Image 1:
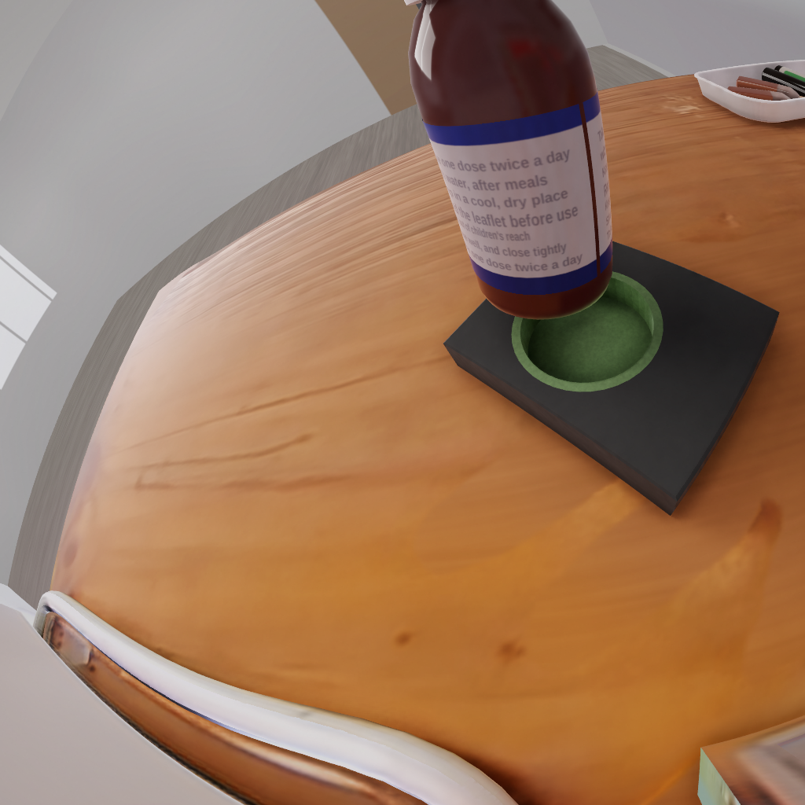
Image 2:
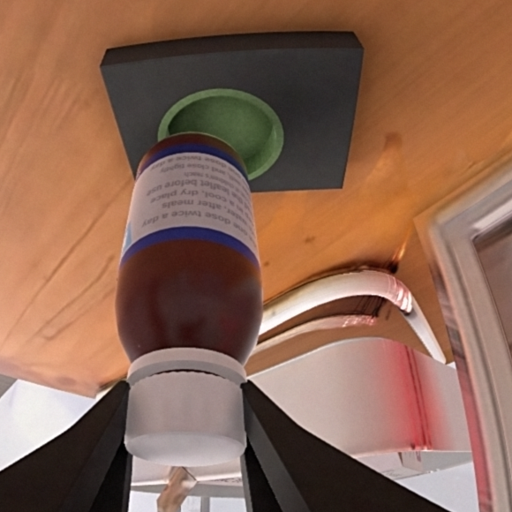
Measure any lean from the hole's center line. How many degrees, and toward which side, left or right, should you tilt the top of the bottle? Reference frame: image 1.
7 degrees, left
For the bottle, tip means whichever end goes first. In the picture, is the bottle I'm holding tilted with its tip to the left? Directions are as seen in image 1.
Yes
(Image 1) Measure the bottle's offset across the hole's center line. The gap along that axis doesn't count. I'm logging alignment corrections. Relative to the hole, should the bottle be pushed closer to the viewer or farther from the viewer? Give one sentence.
It should be pushed closer to the viewer.
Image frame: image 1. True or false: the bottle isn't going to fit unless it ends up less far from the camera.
True
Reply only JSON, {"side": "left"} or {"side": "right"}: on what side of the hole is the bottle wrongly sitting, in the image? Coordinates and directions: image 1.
{"side": "left"}
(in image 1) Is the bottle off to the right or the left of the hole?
It's off to the left.
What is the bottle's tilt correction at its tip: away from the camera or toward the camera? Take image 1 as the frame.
The tip needs 5° away from the camera.
